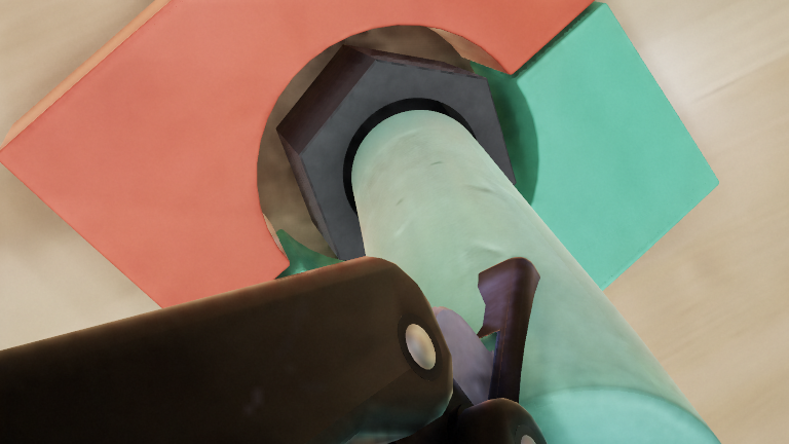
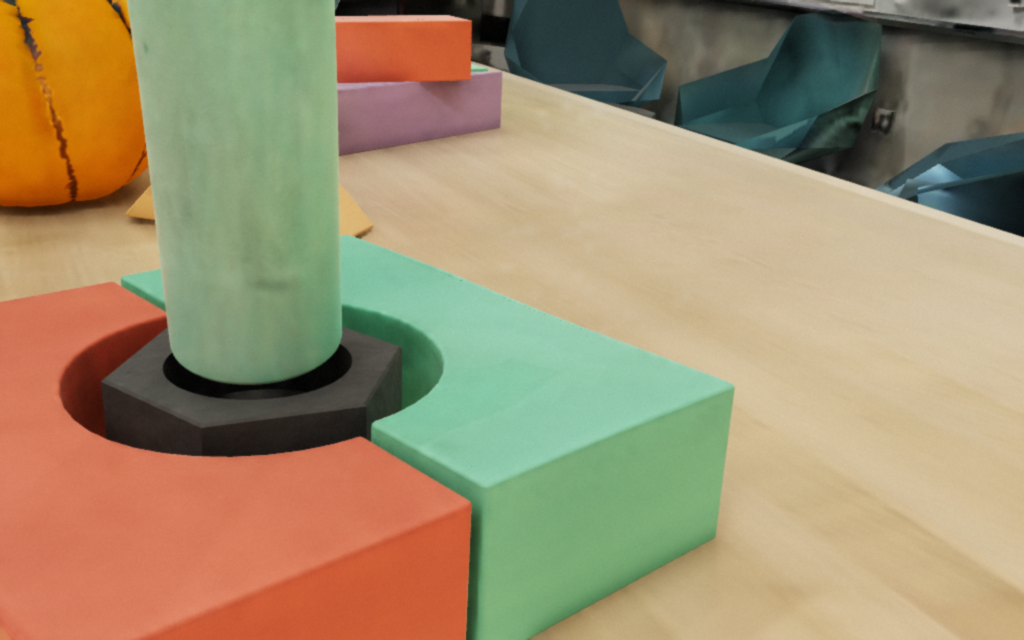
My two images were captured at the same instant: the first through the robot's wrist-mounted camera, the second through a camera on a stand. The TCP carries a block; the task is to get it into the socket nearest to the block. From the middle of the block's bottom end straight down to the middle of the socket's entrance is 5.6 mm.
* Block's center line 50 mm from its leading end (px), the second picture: (241, 128)

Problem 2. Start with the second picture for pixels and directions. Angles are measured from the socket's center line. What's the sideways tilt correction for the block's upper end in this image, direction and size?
Right, 2°

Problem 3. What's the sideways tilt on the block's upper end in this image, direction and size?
Left, 2°
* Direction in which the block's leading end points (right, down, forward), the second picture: [-0.06, 0.85, 0.53]

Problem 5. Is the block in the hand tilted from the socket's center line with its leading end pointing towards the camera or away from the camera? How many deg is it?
Away, 12 degrees

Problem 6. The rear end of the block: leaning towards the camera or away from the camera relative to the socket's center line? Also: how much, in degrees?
Towards, 12 degrees
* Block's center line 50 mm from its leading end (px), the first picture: (444, 233)

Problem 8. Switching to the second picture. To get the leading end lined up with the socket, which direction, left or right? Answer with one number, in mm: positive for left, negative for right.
-0.1
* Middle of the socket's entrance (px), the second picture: (259, 361)
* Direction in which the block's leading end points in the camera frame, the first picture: [-0.10, -0.31, 0.94]
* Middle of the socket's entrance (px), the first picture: (413, 170)
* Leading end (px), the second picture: (257, 339)
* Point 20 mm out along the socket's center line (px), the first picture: (437, 188)
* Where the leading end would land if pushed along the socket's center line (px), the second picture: (258, 362)
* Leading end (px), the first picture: (417, 174)
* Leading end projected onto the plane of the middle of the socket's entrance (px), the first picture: (411, 170)
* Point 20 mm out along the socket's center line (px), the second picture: (255, 276)
